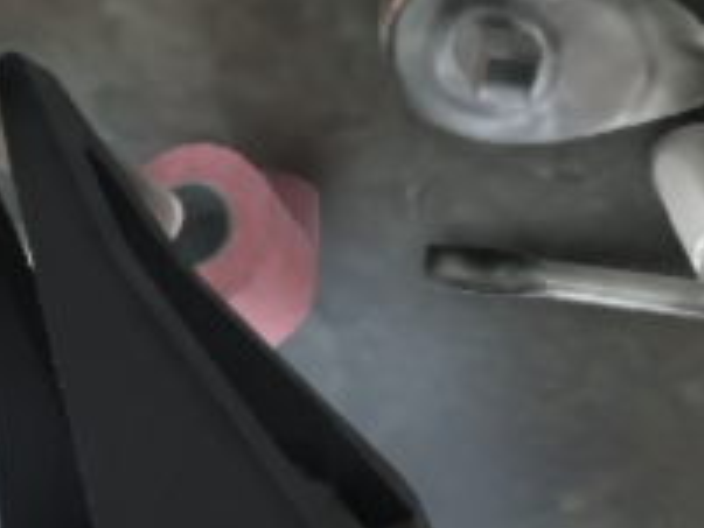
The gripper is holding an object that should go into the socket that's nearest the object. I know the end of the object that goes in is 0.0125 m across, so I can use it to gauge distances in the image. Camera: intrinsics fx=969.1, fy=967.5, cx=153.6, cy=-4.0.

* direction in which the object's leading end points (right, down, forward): [0.33, 0.41, 0.85]
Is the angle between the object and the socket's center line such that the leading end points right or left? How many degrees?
Unclear from this view: somewhere between 21° left and 9° right. I'd look again from closer, or from another side.
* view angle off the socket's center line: 27°
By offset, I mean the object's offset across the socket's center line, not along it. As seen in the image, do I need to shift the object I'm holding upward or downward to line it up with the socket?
upward
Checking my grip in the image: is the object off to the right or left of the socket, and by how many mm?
Left, 2.1 mm
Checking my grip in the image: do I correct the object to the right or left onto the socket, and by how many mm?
Right, 2.1 mm
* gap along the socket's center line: 14.4 mm
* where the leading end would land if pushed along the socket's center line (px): (179, 241)
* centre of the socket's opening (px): (188, 224)
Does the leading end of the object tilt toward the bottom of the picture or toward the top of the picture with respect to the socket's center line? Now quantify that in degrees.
Unclear from this view: somewhere between 13° up and 17° down. A closer look or another angle would help.
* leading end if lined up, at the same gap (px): (165, 201)
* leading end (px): (155, 219)
